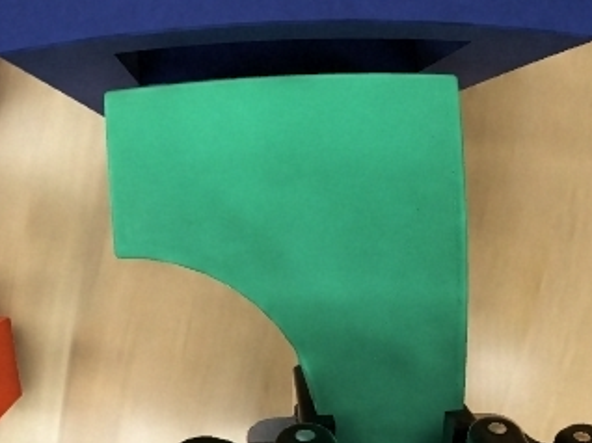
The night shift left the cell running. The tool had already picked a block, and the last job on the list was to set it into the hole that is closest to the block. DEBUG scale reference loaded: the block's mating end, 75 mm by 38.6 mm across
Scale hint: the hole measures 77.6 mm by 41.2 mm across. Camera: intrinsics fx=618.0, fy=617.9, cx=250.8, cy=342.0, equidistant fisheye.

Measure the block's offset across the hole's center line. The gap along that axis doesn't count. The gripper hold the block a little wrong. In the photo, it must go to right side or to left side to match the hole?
Right side
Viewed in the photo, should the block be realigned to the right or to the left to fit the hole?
Right
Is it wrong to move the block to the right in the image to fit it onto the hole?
No
